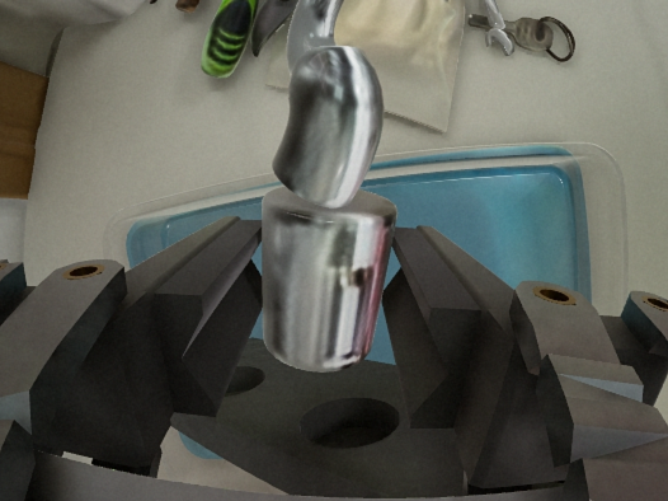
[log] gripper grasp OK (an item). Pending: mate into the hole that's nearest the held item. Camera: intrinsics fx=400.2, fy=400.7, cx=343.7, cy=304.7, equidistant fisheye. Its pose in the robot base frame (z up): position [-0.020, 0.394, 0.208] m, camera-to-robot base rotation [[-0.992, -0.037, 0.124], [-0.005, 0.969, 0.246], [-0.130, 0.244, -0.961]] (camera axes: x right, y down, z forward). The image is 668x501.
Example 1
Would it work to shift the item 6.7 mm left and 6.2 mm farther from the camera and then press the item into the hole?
No. That move goes the wrong way. Tilt the item's tail end 10° left and 18° farther from the camera, pivoting on its leading end. Move the item 6.7 mm right and 6.2 mm farther from the camera. Then guide it straight in.

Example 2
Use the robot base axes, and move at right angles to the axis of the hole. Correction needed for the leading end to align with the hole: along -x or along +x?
-x

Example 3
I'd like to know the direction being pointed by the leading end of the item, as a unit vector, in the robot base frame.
[0.14, 0.96, -0.26]

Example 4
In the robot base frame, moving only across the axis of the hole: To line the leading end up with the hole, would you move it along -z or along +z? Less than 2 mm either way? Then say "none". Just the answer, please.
-z

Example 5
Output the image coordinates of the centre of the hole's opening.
x=349, y=420

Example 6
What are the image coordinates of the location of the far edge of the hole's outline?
x=345, y=398

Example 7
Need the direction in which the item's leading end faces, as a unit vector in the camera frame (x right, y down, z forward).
[-0.11, 0.86, 0.50]

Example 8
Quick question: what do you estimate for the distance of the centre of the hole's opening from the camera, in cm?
13.2 cm

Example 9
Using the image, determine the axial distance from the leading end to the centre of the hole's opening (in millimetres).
31.3 mm

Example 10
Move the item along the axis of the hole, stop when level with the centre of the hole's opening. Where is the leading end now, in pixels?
x=329, y=432
